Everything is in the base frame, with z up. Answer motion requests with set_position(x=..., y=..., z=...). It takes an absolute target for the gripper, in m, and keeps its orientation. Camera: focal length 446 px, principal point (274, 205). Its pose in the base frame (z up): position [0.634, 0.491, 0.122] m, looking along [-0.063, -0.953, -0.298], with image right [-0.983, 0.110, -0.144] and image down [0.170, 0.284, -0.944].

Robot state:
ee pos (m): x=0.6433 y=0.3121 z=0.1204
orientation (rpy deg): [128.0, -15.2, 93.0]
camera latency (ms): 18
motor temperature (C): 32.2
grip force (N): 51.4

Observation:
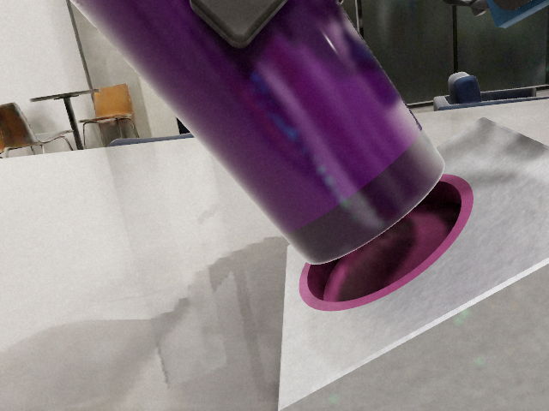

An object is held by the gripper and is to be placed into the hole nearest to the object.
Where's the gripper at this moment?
x=0.6433 y=0.3121 z=0.1204
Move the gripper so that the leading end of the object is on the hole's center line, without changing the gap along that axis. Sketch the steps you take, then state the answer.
Now at x=0.6433 y=0.3121 z=0.1204
Move by x=0.0037 y=0.0008 z=-0.0021
x: 0.6433 + 0.0037 = 0.6470
y: 0.3121 + 0.0008 = 0.3129
z: 0.1204 - 0.0021 = 0.1183
So: set_position(x=0.6470, y=0.3129, z=0.1183)
